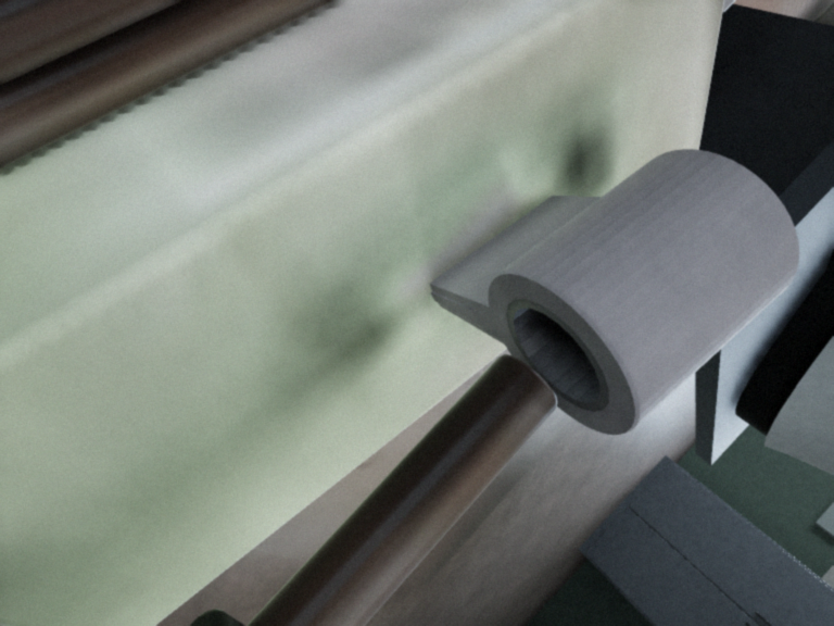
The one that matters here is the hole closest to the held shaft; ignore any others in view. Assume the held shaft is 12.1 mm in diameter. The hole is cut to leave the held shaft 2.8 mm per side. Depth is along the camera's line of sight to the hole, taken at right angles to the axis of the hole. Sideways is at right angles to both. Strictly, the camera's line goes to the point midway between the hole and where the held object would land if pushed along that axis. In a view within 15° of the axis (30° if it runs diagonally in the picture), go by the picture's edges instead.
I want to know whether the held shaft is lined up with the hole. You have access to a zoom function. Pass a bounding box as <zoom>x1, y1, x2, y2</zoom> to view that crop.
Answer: <zoom>330, 240, 700, 610</zoom>
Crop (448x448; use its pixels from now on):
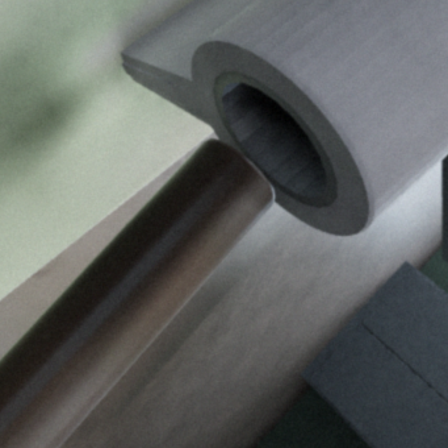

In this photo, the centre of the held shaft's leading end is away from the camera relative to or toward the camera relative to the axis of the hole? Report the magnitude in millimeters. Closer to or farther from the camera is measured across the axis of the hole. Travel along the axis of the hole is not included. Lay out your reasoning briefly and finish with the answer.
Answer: Leading end at [242, 167], hole at [271, 140]
Gap along the axis ≈ 3.0 mm
Pushed straight in, it lands at [258, 154]
Its miss has a component of 18.5 px away from the camera
Scale that way ≈ 2.98 px/mm
Offset = 18.5 / 2.98 = 6.2 mm
Answer: Away, 6.2 mm

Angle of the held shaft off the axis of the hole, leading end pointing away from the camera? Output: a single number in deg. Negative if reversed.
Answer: -5

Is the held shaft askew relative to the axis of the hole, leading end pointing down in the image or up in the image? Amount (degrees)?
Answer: Up, 8°

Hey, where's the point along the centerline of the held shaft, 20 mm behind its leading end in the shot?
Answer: [140, 279]

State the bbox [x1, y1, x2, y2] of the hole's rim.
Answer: [222, 82, 326, 196]

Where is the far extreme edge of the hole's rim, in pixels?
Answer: [251, 156]

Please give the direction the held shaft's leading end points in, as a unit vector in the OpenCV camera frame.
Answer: [0.69, -0.69, 0.22]

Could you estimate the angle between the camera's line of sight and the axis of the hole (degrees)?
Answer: 67°

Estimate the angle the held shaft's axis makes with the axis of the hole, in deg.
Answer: 9°
